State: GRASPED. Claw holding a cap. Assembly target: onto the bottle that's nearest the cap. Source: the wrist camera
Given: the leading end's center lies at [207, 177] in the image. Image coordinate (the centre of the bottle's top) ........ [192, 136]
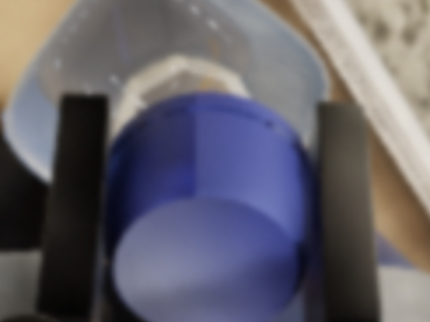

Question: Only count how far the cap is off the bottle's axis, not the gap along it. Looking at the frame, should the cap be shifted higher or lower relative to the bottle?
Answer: Higher

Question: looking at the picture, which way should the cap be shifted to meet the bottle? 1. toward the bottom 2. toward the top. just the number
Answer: 2

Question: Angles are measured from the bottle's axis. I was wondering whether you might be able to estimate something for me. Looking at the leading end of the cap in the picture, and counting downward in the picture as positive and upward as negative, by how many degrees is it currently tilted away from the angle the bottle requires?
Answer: -26°

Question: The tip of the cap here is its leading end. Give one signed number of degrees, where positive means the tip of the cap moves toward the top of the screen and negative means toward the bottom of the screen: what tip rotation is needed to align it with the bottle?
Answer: -26

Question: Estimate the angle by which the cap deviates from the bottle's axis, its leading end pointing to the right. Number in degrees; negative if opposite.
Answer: 7

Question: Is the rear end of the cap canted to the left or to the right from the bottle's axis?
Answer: left

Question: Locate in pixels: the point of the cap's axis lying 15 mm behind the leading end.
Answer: [206, 240]

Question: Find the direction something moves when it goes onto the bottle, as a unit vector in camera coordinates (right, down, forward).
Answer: [-0.12, -0.13, 0.98]

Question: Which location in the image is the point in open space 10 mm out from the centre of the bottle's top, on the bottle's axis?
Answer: [199, 144]

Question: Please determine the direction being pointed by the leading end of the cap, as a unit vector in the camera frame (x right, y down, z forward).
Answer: [0.01, -0.55, 0.83]

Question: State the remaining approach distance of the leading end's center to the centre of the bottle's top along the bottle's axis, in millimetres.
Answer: Can't tell exactly when looking along the axis: roughly 20 to 40 mm. A side view would help.

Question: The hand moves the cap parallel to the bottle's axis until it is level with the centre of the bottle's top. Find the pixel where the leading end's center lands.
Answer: [189, 151]
